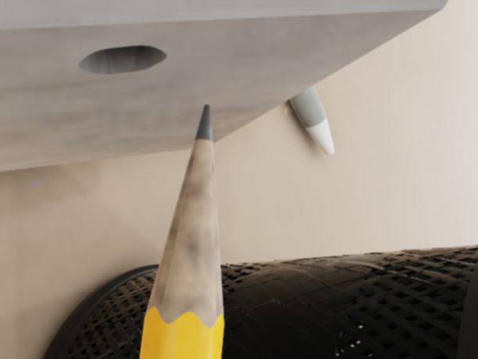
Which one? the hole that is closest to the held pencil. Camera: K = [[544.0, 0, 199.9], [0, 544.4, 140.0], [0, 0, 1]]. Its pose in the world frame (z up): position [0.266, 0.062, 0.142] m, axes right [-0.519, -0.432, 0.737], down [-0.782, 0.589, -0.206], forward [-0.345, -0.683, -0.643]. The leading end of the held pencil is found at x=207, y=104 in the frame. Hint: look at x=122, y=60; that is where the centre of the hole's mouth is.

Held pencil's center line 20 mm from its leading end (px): x=185, y=314
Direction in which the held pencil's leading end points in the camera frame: [0.10, -0.97, 0.23]
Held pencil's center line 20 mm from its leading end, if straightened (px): x=240, y=310
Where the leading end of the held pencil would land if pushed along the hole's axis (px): x=202, y=69

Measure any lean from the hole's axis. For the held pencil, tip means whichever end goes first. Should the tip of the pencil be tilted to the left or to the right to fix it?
The tip should be tilted to the left.

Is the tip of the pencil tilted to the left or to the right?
The tip is tilted to the right.

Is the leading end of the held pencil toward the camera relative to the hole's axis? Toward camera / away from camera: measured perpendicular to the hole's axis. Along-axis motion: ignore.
No

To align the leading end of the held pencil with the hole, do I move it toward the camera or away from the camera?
Toward

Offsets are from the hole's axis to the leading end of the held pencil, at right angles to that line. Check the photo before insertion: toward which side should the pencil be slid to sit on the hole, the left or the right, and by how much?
The left, 7.2 mm

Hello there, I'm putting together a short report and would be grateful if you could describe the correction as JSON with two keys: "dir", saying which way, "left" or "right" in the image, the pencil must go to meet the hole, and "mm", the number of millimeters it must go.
{"dir": "left", "mm": 7.2}

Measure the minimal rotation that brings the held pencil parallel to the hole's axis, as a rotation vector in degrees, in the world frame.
[4, 6, 14]

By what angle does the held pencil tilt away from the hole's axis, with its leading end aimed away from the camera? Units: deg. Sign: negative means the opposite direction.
5

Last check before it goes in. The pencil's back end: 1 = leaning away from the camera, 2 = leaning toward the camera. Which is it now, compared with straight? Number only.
2

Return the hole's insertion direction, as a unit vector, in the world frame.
[0.80, -0.60, 0.00]
